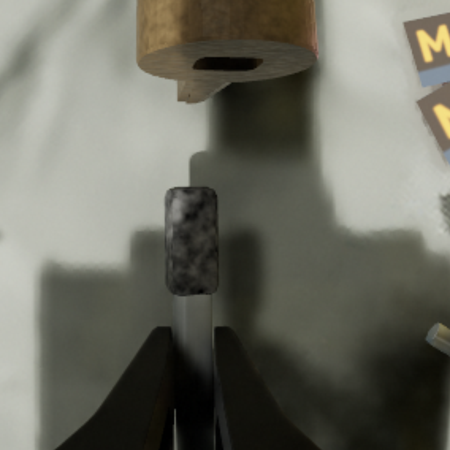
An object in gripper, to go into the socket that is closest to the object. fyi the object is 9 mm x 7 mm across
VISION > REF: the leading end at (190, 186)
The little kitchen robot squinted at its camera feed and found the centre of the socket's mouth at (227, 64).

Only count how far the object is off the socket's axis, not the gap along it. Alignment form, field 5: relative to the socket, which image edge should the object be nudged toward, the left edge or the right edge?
Right edge
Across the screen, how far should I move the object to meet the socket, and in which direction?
7.3 mm to the right
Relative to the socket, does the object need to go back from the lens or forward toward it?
Forward toward the lens, 4.2 mm.
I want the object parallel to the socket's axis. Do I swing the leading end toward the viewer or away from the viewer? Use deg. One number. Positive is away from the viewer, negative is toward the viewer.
+1
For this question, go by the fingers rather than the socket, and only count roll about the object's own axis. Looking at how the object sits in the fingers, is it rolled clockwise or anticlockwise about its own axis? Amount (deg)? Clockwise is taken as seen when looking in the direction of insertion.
19° clockwise
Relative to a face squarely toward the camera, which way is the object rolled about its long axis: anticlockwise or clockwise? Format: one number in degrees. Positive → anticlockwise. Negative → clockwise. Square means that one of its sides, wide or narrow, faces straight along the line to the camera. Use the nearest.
-18
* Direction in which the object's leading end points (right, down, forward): [-0.02, -0.98, 0.20]
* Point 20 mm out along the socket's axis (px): (231, 175)
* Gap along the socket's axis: 21.8 mm
